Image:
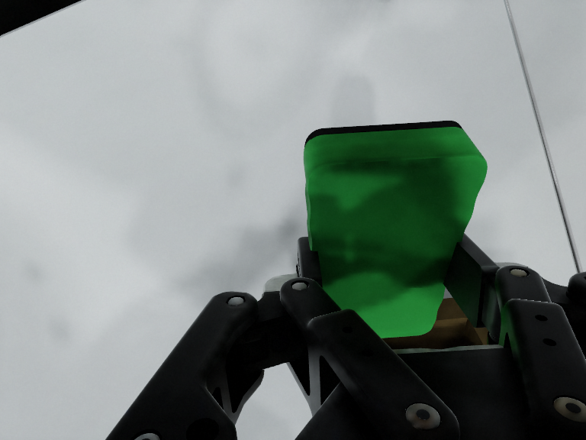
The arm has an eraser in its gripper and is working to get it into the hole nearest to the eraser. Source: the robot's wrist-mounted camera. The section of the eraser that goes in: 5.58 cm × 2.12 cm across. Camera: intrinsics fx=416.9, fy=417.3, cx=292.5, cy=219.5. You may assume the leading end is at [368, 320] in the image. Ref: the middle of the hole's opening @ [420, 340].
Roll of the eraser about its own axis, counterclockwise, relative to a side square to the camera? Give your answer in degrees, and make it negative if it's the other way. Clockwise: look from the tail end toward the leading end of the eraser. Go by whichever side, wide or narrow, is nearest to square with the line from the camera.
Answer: 16
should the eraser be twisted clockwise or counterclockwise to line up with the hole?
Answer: counterclockwise
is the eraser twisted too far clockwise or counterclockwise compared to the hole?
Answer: clockwise
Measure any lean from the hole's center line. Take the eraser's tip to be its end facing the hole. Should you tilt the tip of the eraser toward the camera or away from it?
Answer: toward
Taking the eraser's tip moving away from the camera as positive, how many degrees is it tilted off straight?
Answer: 7°
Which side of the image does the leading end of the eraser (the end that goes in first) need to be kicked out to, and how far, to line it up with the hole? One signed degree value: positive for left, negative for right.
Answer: -3°
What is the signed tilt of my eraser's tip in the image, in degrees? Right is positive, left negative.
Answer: -3°
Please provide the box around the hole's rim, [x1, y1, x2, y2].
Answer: [357, 317, 488, 366]
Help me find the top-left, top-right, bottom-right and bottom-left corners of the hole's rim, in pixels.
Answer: [357, 328], [469, 317], [488, 354], [366, 366]
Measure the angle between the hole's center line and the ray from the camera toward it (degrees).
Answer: 39°
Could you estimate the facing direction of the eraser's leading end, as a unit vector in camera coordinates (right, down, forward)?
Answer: [0.05, 0.72, 0.70]
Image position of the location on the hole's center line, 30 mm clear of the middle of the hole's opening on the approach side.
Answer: [428, 297]
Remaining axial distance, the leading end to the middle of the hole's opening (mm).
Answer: 7 mm
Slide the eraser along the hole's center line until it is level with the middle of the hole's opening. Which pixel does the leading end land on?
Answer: [367, 329]
